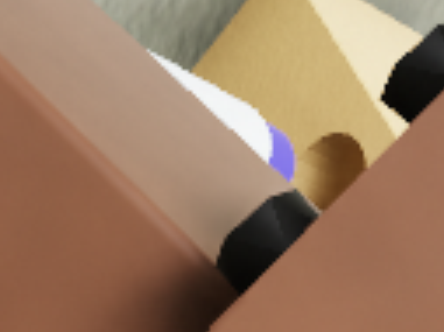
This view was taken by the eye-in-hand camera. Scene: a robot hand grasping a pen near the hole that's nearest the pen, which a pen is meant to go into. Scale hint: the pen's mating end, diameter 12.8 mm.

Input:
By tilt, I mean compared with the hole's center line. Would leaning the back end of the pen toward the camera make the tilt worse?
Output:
Yes
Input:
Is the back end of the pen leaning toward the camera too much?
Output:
Yes
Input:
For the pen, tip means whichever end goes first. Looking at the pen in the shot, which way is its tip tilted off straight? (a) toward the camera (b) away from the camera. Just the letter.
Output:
b
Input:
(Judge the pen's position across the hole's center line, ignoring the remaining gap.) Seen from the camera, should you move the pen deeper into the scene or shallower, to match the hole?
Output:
Shallower
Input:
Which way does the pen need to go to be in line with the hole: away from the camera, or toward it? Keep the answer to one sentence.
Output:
It needs to go toward the camera.
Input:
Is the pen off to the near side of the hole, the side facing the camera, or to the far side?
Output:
far
